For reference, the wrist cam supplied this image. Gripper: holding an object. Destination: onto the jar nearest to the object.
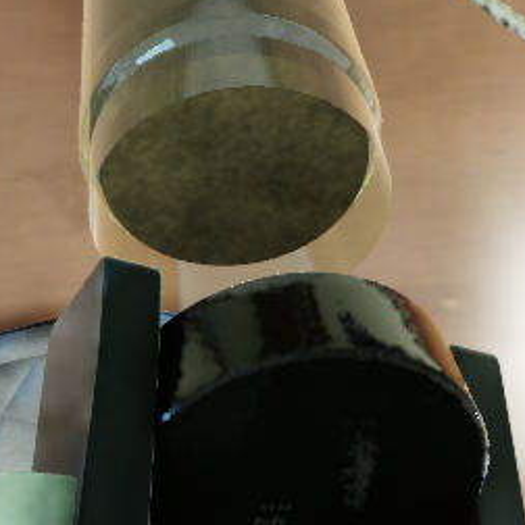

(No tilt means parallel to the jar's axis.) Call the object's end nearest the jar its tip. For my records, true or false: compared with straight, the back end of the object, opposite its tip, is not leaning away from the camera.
True
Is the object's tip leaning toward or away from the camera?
It's leaning away from the camera.
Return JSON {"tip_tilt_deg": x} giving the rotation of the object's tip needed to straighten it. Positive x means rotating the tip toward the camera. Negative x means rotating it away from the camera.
{"tip_tilt_deg": 5.6}
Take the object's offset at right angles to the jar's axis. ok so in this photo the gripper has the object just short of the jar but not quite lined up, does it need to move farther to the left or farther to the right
farther to the left
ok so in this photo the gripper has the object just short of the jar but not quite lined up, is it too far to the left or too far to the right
too far to the right
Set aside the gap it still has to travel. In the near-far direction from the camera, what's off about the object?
It's too far from the camera.
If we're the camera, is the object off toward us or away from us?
away from us
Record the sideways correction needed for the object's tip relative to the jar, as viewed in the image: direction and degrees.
Right, 4.8°
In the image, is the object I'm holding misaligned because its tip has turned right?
No
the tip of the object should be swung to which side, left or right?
right
